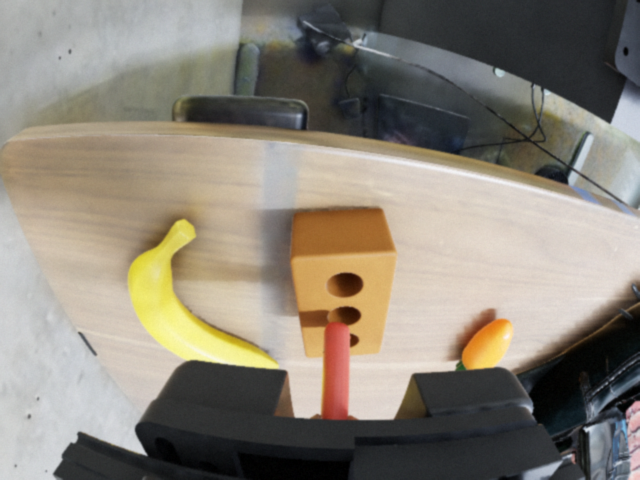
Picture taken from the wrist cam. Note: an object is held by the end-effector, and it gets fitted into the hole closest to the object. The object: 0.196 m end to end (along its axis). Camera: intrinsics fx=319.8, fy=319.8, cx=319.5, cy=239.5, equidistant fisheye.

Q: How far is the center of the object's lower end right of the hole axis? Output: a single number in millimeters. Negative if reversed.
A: -5
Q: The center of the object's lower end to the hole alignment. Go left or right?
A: right
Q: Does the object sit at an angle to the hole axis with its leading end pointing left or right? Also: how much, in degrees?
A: right, 9°
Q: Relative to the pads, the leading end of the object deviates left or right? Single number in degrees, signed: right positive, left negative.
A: 4
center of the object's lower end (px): (337, 325)
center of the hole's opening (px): (344, 316)
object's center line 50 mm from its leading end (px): (327, 405)
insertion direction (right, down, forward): [-0.03, -0.63, 0.77]
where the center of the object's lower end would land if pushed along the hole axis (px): (336, 317)
